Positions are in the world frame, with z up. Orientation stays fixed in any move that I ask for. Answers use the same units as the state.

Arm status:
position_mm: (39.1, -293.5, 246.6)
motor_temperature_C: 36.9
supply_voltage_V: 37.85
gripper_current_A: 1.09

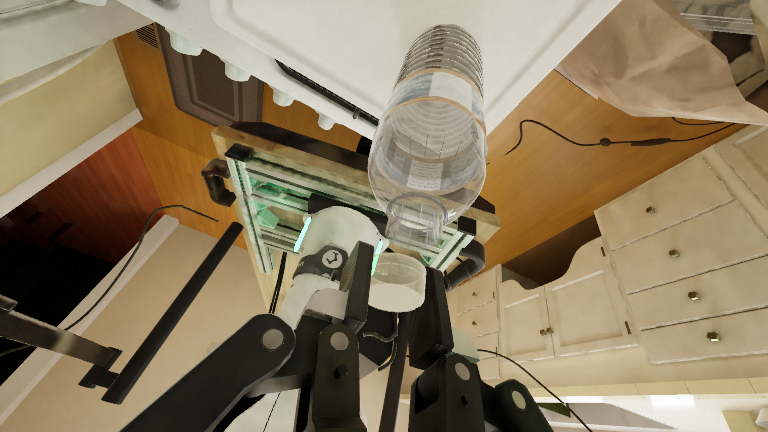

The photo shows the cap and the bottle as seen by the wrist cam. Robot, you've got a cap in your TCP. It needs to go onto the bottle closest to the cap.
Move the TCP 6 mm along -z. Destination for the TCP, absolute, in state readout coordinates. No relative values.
(39.1, -293.5, 240.6)
